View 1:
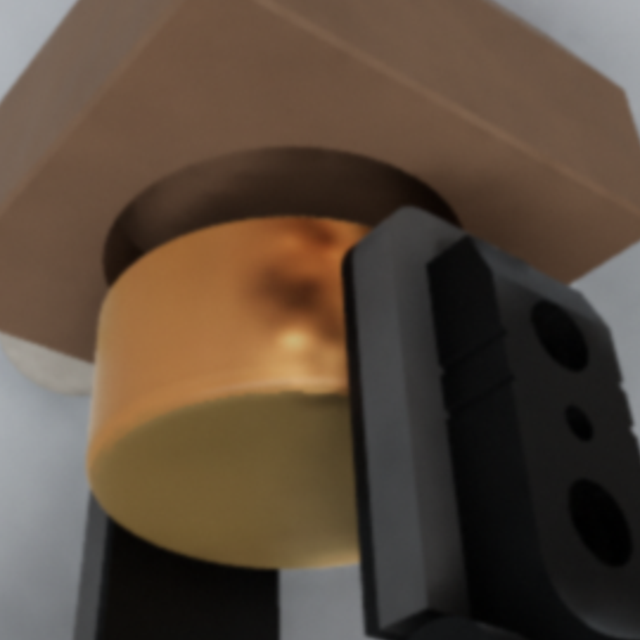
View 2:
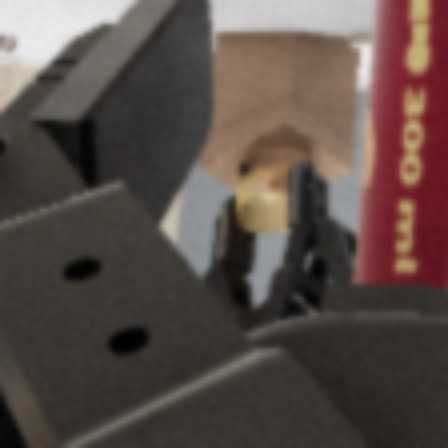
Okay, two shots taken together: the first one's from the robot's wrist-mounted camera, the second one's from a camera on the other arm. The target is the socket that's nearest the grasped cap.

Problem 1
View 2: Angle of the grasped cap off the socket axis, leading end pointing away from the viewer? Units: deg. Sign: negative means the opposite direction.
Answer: -0.9

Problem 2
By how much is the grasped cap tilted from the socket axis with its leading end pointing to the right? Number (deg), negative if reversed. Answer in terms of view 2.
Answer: -0.8

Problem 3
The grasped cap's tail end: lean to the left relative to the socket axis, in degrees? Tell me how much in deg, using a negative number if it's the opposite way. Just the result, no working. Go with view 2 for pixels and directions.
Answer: -0.8

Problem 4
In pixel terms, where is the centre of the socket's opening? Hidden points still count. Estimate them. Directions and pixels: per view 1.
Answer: (284, 270)

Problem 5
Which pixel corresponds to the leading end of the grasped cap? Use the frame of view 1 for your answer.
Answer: (286, 334)

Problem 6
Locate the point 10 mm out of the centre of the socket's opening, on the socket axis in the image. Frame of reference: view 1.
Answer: (286, 344)

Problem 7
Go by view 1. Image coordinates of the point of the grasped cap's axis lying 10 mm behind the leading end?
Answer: (287, 415)

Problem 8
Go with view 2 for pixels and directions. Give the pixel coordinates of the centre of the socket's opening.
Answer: (276, 169)

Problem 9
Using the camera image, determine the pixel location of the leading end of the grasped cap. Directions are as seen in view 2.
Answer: (275, 184)

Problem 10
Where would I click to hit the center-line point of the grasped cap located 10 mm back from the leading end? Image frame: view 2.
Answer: (275, 200)

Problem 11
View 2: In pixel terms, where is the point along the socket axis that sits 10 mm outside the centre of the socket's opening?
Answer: (275, 185)

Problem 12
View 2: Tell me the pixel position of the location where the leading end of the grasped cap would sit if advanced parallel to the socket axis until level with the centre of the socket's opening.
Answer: (276, 169)

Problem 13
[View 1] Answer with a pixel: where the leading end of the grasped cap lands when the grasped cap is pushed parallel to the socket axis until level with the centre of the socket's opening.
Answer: (284, 268)

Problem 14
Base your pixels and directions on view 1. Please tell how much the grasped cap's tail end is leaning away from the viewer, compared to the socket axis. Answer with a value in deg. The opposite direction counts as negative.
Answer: -0.8

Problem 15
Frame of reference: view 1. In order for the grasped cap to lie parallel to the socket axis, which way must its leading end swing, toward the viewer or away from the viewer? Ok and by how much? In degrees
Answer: toward, 0.8°

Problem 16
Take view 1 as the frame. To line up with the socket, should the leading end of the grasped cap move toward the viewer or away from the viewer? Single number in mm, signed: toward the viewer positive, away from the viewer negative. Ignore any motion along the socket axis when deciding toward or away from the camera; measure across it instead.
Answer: -0.3
